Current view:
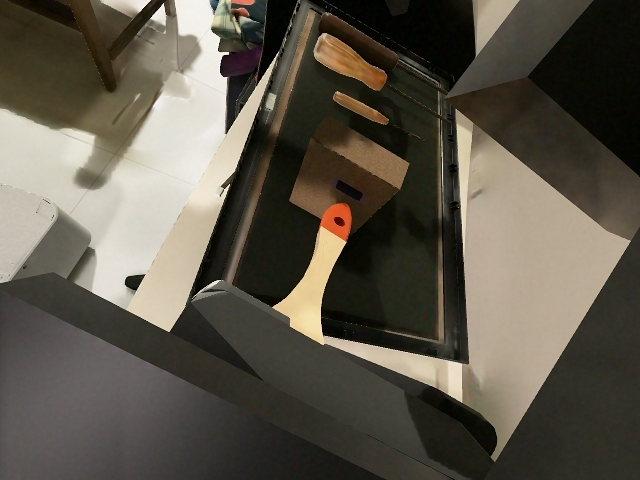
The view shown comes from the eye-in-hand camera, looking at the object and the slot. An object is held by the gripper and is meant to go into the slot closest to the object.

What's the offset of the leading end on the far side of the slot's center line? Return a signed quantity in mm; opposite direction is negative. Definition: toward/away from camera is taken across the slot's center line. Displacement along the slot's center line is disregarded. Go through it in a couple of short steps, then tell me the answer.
Leading end at (345, 206), slot at (348, 190)
Gap along the axis ≈ 16.0 mm
Pushed straight in, it lands at (352, 191)
Its miss has a component of 0.4 px to the near side
Scale that way ≈ 0.79 px/mm
Offset = 0.4 / 0.79 = 0.5 mm
Final answer: -0.5
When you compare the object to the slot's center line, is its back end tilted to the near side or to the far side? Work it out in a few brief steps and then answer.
If it were straight, the object would be seen about 55° from end-on
It's seen about 41° from end-on
Its back end leans 55 - 41 = 14° to the near side, so its leading end points to the far side
Final answer: near side
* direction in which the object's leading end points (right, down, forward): [0.36, -0.69, 0.63]
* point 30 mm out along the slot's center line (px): (335, 219)
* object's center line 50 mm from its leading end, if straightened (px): (319, 259)
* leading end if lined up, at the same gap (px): (341, 205)
